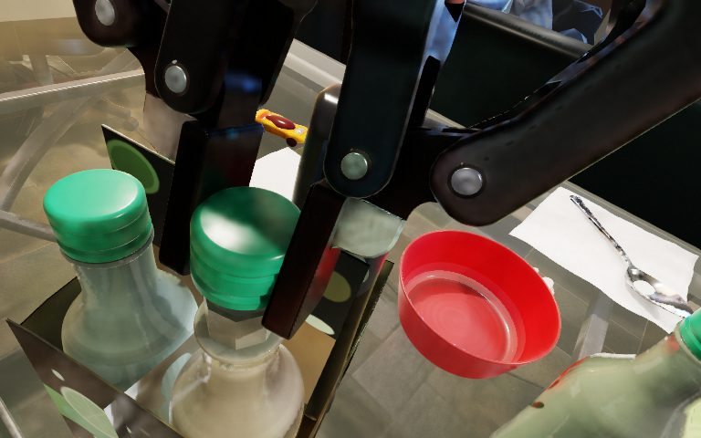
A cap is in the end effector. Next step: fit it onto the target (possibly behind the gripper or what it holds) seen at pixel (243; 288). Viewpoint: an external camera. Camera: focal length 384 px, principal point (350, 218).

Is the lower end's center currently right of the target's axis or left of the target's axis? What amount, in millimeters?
0 mm
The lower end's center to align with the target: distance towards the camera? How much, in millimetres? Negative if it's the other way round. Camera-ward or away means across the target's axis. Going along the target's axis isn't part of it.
0
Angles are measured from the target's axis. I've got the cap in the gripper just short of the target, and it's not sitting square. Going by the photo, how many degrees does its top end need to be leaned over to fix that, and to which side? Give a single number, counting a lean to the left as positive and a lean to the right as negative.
3°
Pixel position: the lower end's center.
(246, 267)
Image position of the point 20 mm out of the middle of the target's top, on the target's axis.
(245, 234)
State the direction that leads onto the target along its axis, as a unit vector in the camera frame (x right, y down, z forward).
[-0.20, 0.73, 0.65]
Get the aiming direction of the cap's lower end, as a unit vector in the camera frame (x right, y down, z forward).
[-0.26, 0.73, 0.64]
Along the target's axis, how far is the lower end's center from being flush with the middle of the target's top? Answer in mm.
8 mm
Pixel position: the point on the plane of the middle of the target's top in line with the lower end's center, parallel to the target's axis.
(245, 288)
